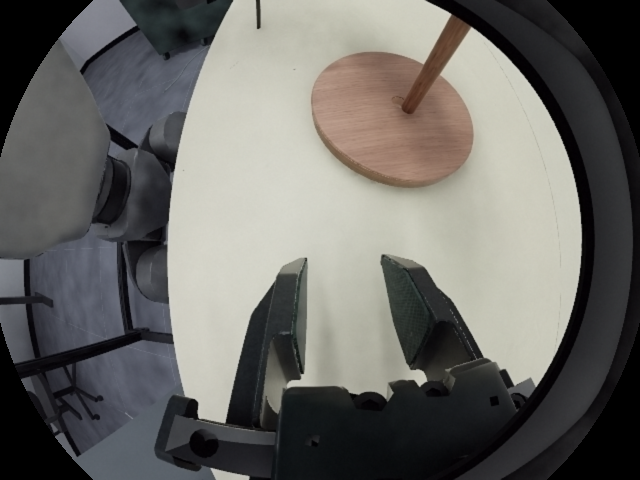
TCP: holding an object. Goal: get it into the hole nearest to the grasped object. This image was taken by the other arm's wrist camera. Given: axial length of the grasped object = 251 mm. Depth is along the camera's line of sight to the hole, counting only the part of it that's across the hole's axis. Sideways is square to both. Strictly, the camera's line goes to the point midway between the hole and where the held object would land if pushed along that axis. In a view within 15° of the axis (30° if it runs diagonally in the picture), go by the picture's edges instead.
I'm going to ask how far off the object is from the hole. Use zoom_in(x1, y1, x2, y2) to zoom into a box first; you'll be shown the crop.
zoom_in(350, 50, 450, 150)
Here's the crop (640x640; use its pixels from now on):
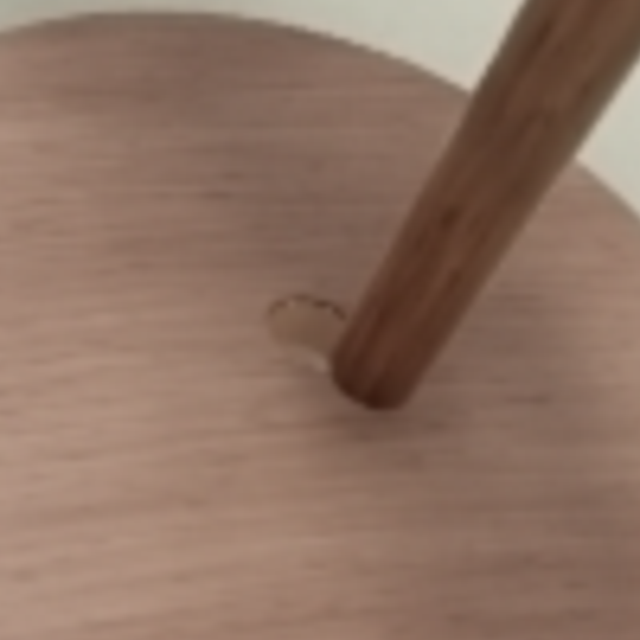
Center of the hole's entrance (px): (316, 332)
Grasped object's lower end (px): (370, 375)
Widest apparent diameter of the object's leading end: 95 px
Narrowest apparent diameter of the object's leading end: 65 px
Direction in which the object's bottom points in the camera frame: [0.01, 0.03, 1.00]
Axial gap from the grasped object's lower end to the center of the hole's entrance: 1.5 mm
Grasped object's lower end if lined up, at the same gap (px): (319, 325)
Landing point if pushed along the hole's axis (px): (367, 382)
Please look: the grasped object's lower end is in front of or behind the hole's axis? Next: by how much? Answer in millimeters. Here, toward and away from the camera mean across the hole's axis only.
4.5 mm in front
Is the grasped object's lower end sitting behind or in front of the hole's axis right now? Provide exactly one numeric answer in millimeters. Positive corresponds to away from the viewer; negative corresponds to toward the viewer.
-4.5
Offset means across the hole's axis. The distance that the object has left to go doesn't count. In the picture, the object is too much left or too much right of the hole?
Too much right
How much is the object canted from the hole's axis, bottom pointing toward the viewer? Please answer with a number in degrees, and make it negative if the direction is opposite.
-4
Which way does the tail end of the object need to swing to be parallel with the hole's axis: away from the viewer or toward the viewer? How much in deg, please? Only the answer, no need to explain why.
4° away
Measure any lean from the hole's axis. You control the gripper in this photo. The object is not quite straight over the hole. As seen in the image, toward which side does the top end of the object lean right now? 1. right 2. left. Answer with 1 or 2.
1
